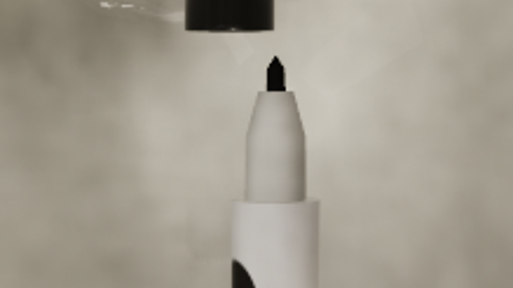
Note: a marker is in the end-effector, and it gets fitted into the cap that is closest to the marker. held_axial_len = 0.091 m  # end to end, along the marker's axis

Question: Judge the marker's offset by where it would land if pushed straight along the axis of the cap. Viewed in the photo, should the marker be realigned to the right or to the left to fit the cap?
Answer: Left
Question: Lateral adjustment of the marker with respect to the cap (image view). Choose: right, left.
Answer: Left
